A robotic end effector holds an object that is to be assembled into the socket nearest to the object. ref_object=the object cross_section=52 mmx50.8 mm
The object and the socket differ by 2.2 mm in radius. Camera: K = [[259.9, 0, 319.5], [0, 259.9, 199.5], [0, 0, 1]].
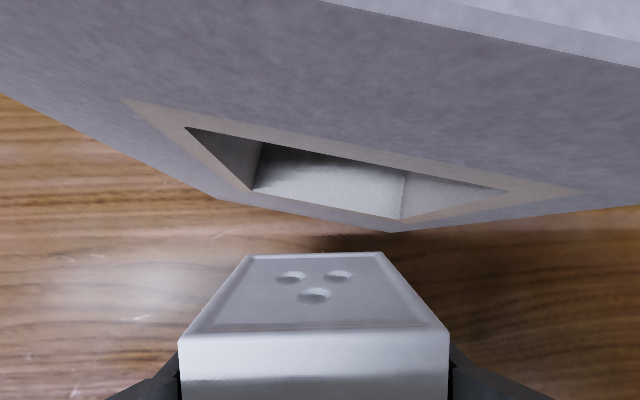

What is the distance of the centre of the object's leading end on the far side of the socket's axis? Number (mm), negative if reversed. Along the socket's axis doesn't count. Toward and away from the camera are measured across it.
7.7
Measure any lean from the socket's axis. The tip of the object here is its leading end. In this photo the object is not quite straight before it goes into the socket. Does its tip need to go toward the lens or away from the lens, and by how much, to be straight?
Away from the lens, 17°
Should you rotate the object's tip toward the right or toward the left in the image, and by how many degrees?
Toward the right, 11°
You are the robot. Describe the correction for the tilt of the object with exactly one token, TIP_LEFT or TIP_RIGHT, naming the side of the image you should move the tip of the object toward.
TIP_RIGHT
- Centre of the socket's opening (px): (332, 191)
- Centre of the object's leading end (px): (314, 279)
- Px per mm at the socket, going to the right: 3.7
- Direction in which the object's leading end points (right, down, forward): [-0.02, -0.99, -0.11]
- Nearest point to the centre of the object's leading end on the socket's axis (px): (315, 284)
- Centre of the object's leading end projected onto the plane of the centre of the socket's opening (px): (330, 196)
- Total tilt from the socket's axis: 20°
